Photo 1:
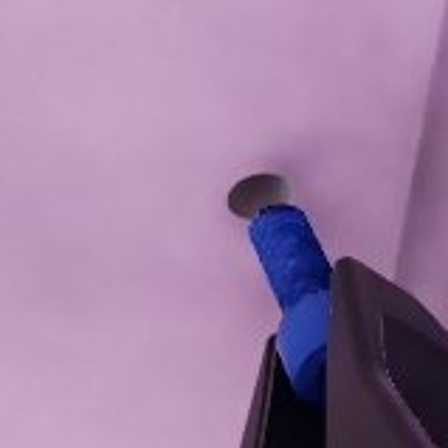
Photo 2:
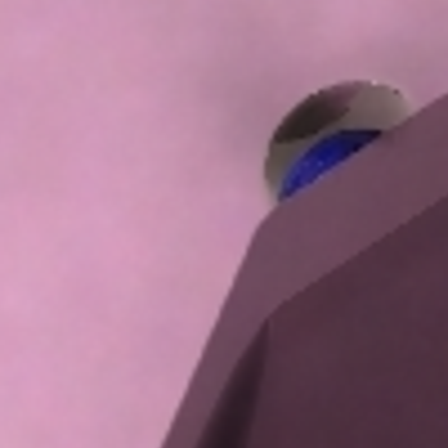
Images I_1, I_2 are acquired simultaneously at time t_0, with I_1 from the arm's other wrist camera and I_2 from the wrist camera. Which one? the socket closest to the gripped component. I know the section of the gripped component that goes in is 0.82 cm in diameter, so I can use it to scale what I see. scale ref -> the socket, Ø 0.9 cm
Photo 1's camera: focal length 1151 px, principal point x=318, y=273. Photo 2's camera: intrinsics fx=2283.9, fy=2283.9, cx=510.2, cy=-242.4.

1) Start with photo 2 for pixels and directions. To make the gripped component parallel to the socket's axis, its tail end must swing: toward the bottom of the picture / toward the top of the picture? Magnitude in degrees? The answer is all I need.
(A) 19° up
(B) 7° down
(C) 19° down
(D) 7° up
B
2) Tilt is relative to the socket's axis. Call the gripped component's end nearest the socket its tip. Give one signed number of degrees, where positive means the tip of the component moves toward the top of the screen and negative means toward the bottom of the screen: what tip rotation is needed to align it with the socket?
7
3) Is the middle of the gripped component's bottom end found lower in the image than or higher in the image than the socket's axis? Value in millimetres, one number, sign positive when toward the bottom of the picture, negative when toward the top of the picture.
-1.4
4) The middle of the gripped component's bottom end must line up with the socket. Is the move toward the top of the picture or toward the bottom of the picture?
Down
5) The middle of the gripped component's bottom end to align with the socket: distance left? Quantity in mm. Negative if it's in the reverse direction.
-1.7
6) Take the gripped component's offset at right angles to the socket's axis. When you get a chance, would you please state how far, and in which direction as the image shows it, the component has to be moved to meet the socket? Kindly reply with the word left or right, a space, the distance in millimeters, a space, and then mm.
right 1.7 mm
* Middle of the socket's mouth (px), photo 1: x=260, y=198
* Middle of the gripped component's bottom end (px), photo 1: x=276, y=224
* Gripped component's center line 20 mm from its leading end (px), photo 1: x=323, y=324
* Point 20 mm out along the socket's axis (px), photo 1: x=289, y=305
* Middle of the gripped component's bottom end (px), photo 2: x=355, y=203
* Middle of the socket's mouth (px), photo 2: x=350, y=164
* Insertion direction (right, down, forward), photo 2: [-0.32, -0.25, 0.91]
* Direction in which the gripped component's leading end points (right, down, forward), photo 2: [-0.24, -0.14, 0.96]
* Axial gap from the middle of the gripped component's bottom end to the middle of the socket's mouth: 7.3 mm
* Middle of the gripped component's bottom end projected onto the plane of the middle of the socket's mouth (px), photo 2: x=319, y=145
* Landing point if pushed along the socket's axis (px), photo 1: x=266, y=187
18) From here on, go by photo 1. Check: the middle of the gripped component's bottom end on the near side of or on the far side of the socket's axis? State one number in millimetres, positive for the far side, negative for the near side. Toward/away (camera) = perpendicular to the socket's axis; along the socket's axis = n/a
-1.7
